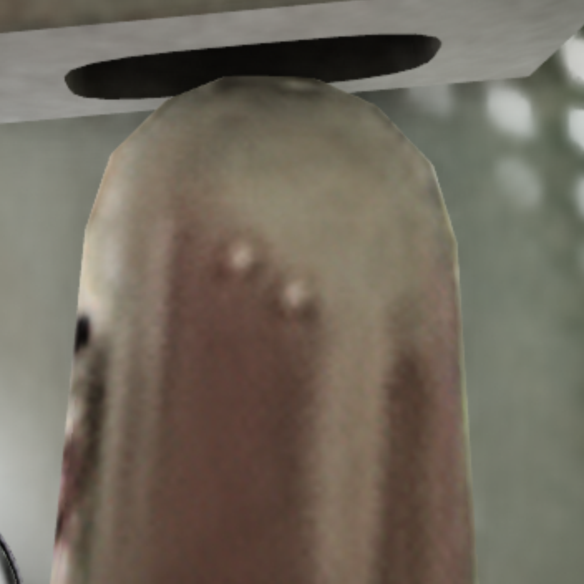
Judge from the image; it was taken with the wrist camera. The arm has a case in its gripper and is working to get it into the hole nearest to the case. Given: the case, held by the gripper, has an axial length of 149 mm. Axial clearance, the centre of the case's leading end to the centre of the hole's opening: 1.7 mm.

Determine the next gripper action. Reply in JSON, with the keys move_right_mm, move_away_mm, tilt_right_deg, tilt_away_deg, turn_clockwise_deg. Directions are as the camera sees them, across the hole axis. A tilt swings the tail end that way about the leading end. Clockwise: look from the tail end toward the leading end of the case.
{"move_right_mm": -1.8, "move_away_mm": 0.1, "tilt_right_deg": 6, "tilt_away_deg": 9, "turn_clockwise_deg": 0}
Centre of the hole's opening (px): [250, 69]
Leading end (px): [270, 83]
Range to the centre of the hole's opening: 8.3 cm
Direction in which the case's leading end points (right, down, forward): [0.06, -0.94, 0.34]
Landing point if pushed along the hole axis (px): [268, 66]
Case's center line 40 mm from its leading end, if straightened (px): [315, 510]
